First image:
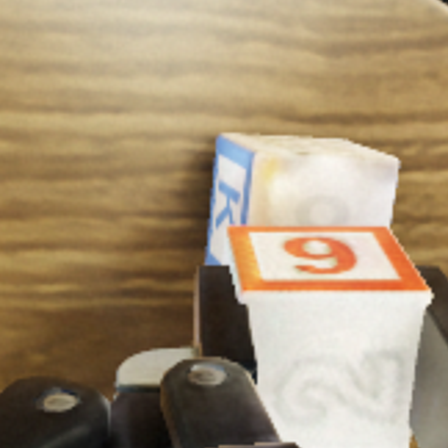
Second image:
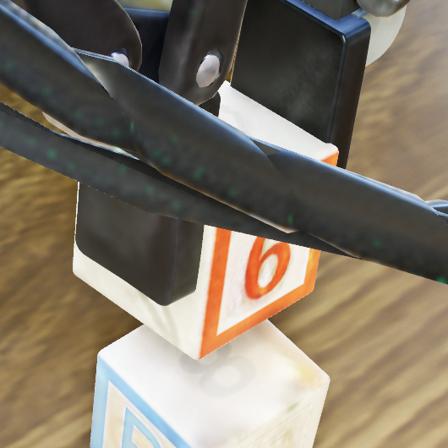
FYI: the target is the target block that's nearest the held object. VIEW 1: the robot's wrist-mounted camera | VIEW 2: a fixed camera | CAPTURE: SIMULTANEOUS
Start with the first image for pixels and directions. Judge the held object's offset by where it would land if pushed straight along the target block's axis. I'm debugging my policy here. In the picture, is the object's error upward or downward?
Downward
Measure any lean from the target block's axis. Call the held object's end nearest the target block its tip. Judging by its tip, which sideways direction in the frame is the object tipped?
Right
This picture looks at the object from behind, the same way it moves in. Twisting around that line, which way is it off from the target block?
Counterclockwise.
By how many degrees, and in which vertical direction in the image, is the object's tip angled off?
7° up
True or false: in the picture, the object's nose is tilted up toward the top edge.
True
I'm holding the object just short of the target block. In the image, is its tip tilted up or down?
Up
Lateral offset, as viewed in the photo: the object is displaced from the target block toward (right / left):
Left
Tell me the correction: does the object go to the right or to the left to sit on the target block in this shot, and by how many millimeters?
To the right, 5.5 millimeters
